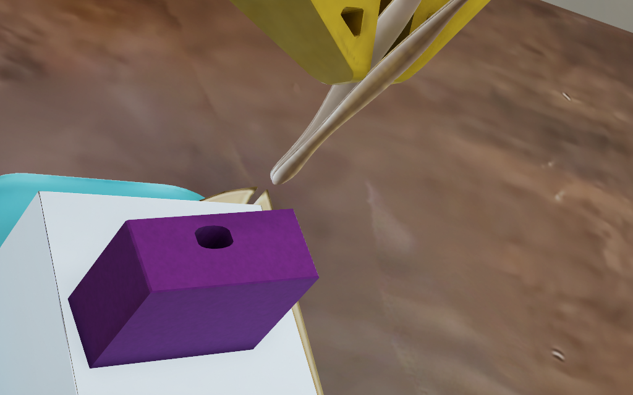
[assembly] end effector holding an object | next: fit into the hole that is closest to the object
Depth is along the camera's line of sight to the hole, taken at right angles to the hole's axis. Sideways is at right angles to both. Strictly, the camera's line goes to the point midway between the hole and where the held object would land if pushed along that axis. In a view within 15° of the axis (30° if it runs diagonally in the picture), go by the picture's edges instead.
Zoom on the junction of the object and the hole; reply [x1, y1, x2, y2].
[110, 70, 310, 270]
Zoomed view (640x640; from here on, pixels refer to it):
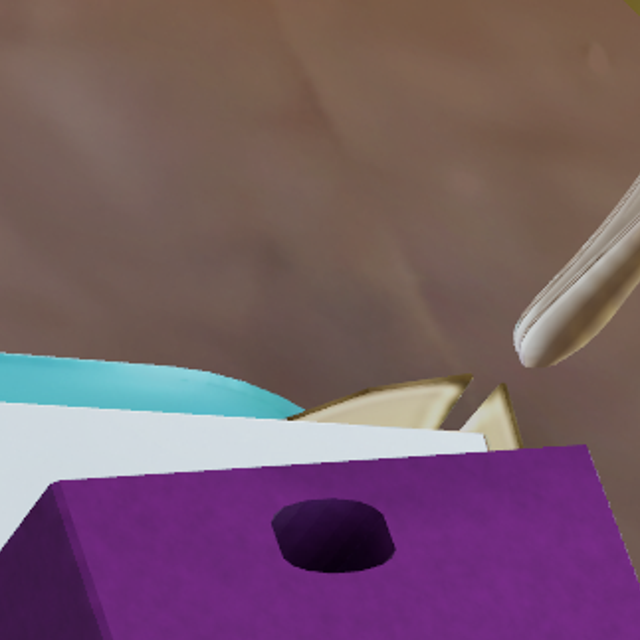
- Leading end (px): (534,353)
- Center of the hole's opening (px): (333,535)
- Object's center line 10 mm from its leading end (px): (601,276)
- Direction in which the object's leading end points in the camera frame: [-0.47, 0.52, 0.71]
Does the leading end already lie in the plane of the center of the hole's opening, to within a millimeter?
No
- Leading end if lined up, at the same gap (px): (486,349)
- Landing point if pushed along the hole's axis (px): (380,538)
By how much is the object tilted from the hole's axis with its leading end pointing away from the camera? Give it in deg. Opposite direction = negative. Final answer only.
-1
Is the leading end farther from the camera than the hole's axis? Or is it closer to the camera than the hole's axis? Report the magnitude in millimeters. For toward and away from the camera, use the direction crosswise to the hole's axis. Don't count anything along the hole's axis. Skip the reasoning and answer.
Farther, 2.6 mm
